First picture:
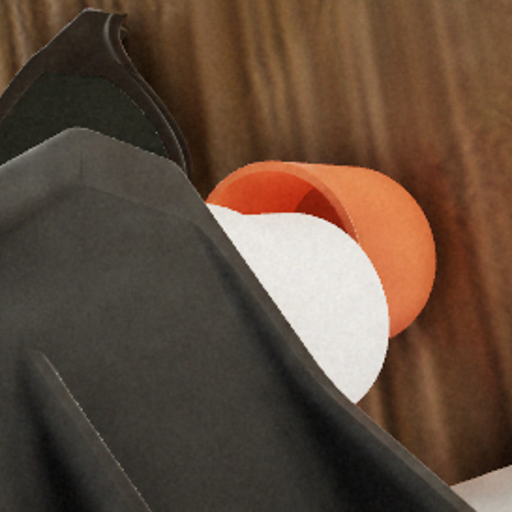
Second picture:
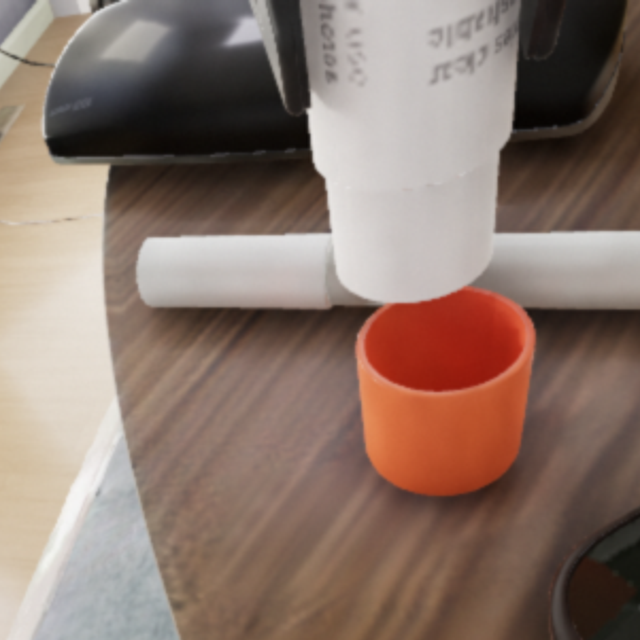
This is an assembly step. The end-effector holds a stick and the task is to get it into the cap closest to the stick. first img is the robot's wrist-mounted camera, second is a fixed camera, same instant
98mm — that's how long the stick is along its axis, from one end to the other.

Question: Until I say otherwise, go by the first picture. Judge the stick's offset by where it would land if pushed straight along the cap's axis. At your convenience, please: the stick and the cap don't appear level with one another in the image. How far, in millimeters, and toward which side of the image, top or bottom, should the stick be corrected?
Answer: Toward the top, 6.6 mm
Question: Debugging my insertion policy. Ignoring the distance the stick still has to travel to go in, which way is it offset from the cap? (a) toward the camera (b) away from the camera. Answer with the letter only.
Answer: a
